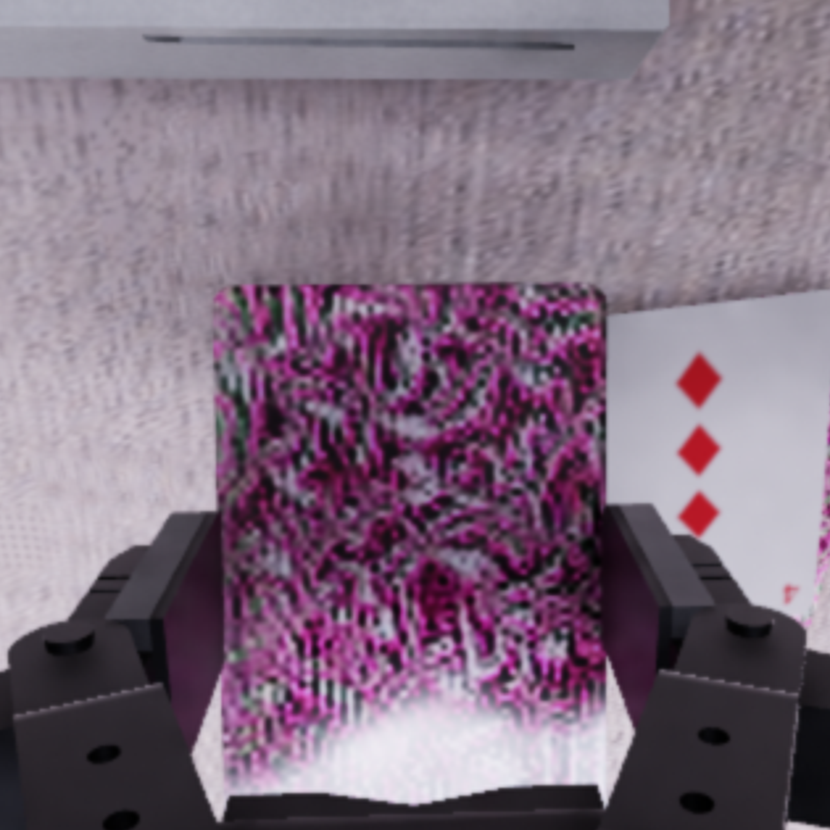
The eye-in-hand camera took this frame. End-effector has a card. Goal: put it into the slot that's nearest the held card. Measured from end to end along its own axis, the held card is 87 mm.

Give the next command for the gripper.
Move the card 6 mm left and 3 mm towards the camera. Then slide it straight in.
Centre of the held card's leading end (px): [411, 283]
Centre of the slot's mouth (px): [363, 42]
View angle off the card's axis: 85 degrees
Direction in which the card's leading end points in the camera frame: [-0.01, -1.00, -0.07]
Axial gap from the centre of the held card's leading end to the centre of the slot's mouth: 33 mm
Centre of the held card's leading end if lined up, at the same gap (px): [367, 282]
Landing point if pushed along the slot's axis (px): [408, 49]
